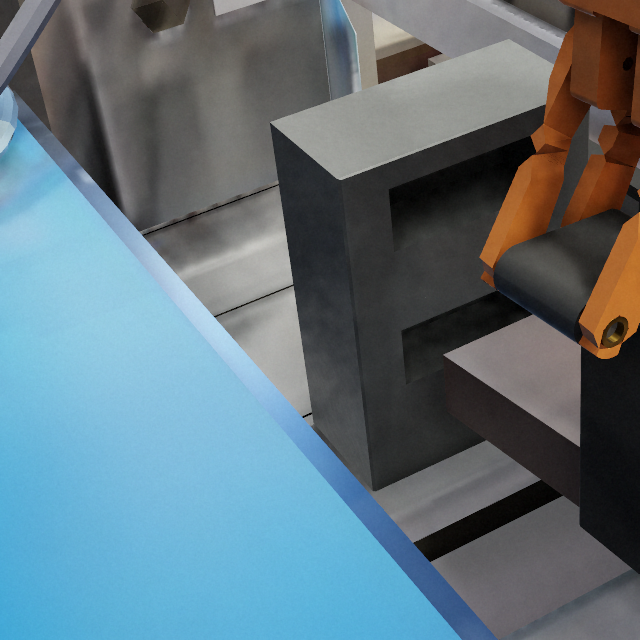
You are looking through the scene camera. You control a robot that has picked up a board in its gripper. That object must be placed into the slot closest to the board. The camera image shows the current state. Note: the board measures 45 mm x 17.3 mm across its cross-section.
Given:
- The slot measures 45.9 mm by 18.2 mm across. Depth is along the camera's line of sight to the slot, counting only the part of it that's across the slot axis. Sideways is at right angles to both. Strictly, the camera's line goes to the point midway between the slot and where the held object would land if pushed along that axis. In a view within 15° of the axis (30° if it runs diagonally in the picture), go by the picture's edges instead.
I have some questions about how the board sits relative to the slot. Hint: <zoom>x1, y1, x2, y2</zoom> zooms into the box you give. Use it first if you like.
<zoom>290, 150, 640, 500</zoom>
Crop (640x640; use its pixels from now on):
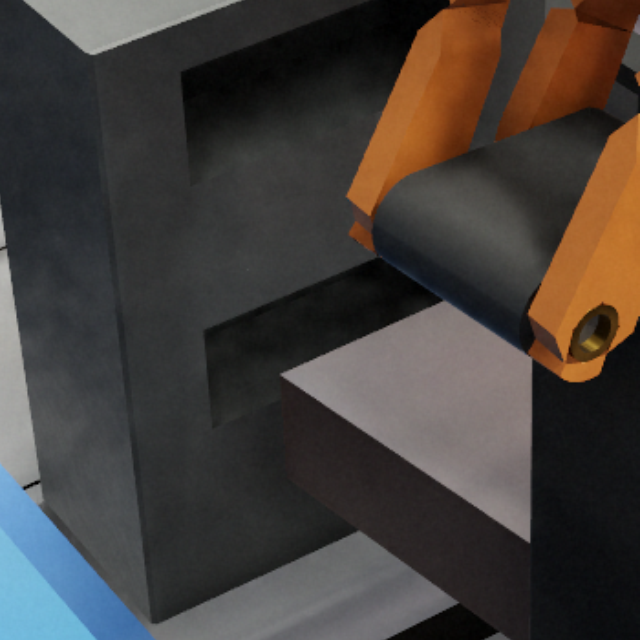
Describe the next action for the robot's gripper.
Swing the board's tail end 7 degrees down in the image, pivoting on its leading end. Twist it 3 degrees counterclockwise, as seen from its tail end. Shift the board 1.5 mm down in the image and 1.0 mm towards the camera. Then slide it straight in.
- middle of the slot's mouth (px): (341,323)
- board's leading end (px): (409,368)
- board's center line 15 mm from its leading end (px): (478,412)
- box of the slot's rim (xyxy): [203, 219, 469, 429]
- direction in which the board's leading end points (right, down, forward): [-0.53, -0.39, 0.75]
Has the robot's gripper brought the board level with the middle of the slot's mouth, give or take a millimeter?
no
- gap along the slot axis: 14.8 mm
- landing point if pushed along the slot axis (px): (351,318)
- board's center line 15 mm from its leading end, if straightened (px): (471,423)
